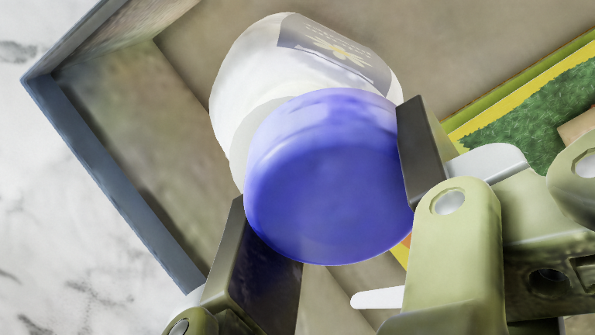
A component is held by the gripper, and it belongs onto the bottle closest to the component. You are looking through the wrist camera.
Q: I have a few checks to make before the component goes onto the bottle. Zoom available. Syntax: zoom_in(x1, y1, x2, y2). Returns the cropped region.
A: zoom_in(150, 0, 470, 320)
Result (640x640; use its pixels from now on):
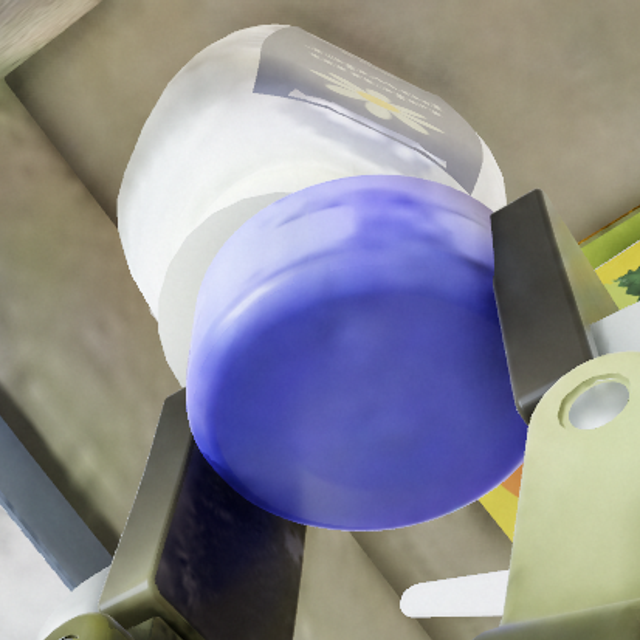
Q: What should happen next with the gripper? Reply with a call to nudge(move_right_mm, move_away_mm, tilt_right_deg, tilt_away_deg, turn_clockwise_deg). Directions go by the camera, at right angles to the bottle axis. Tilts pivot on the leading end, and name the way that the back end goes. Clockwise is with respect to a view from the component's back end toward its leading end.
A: nudge(-9.3, 8.6, -8, -17, 0)
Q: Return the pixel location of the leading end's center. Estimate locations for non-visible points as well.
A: (364, 319)
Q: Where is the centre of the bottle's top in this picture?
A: (288, 321)
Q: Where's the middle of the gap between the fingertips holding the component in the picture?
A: (390, 354)
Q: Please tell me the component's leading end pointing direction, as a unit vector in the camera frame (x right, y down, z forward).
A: [-0.02, -0.63, 0.78]
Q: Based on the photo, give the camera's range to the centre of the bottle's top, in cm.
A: 14.6 cm
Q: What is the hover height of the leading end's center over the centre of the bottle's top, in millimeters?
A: 18.2 mm
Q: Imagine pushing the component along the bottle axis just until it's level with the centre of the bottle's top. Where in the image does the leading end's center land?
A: (366, 271)
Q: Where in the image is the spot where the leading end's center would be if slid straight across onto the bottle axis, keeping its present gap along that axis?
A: (276, 374)
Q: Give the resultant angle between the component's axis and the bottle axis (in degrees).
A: 19°
